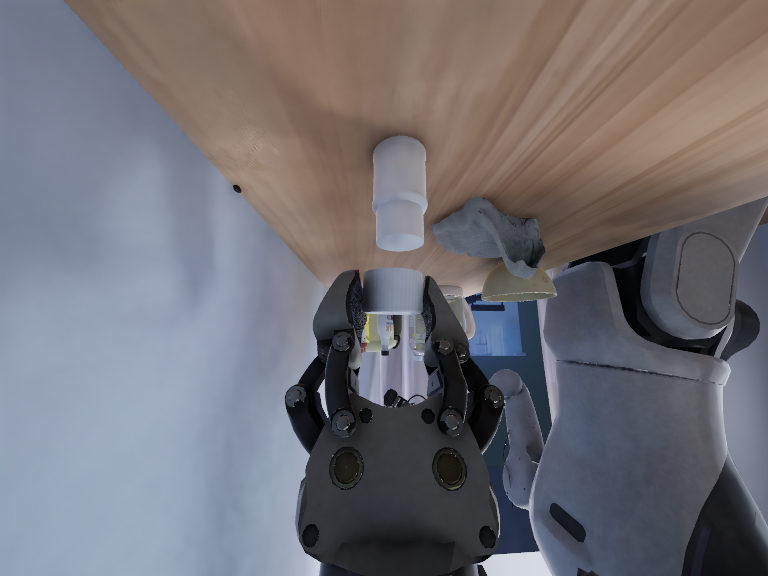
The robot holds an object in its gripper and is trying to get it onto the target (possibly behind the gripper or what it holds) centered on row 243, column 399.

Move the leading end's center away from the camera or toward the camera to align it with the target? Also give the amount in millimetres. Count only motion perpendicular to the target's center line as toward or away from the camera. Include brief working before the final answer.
Leading end at (392, 274), target at (399, 243)
Gap along the axis ≈ 23.2 mm
Pushed straight on, it lands at (392, 239)
Its miss has a component of 3.8 px toward the camera
Scale that way ≈ 0.57 px/mm
Offset = 3.8 / 0.57 = 6.7 mm
Answer: away, 6.7 mm
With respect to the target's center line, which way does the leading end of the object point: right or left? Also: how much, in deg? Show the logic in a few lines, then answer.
Leading end at (392, 274)
20 mm back along its center line: (392, 306)
If it were straight, that would be at (392, 306)
The difference has a component of 0.3 px left
At about 1.64 px/mm, that's 0.3 / 1.64 = 0.2 mm
Its rear end leans asin(0.2 / 20) = 1° that way, so its leading end points right
Answer: right, 1 degree
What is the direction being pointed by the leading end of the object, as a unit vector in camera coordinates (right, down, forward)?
[0.02, -0.99, 0.16]
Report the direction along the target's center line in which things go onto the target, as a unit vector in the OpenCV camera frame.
[0.01, -0.98, 0.18]
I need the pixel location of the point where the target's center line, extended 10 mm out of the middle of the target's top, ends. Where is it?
(399, 257)
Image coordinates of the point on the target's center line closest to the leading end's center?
(400, 277)
